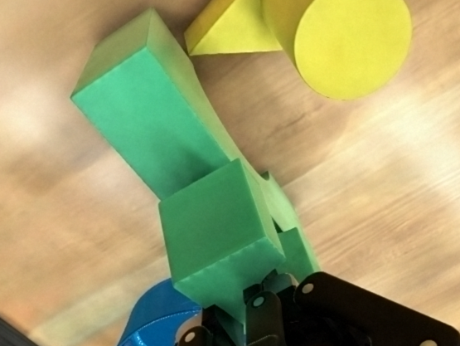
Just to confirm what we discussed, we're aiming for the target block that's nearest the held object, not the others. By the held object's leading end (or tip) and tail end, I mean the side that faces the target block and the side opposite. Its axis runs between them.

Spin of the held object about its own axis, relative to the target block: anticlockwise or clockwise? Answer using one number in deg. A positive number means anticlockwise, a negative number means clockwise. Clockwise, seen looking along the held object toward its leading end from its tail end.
-1

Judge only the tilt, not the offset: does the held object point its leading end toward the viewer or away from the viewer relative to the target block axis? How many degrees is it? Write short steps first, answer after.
If it were straight, the held object would be seen about 36° from end-on
It's seen about 53° from end-on
Its tail end leans 53 - 36 = 17° away from the viewer, so its leading end points toward the viewer
Answer: 17° toward

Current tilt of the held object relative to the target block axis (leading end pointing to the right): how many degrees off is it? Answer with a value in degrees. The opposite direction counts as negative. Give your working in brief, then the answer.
Leading end at (241, 225)
20 mm back along its center line: (252, 263)
If it were straight, that would be at (247, 254)
The difference has a component of 4.3 px to the right
At about 2.46 px/mm, that's 4.3 / 2.46 = 1.7 mm
Its tail end leans asin(1.7 / 20) = 5° that way, so its leading end points to the left
Answer: -5

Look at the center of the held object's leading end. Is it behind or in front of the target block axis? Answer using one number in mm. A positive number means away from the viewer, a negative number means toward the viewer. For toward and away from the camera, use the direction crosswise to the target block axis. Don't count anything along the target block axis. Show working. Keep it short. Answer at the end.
Leading end at (241, 225), target block at (216, 207)
Gap along the axis ≈ 13.5 mm
Pushed straight on, it lands at (237, 208)
Its miss has a component of 4.6 px away from the viewer
Scale that way ≈ 1.82 px/mm
Offset = 4.6 / 1.82 = 2.5 mm
Answer: +2.5

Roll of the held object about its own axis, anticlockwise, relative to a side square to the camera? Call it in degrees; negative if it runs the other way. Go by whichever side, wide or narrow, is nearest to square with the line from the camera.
+18
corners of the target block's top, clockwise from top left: (67, 98), (145, 45), (325, 287), (265, 319)
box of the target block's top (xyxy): [67, 45, 325, 319]
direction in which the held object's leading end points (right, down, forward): [-0.25, -0.72, 0.65]
